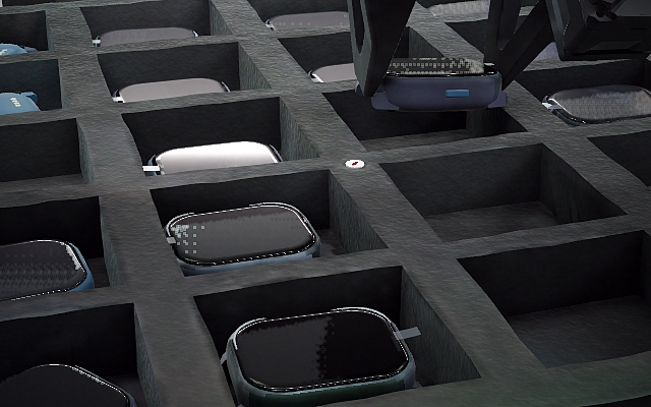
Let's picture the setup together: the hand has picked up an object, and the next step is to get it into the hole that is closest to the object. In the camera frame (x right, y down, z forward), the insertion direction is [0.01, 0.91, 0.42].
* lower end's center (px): (429, 105)
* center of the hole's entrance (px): (420, 112)
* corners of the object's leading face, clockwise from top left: (365, 98), (468, 96), (496, 113), (387, 115)
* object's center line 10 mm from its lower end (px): (430, 77)
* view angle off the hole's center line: 69 degrees
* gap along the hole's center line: 2.7 mm
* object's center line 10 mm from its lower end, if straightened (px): (430, 78)
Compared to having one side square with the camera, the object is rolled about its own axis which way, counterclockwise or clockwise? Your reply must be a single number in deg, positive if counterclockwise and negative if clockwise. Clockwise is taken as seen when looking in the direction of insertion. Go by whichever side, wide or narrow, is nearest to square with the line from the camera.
17
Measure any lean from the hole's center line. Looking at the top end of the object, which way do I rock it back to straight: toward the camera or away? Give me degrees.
Toward the camera, 10°
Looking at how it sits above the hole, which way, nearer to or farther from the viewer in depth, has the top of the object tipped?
Away from the viewer
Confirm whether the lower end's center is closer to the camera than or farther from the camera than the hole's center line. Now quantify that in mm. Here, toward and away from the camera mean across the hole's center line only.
closer, 0.4 mm
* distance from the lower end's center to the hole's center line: 3.1 mm
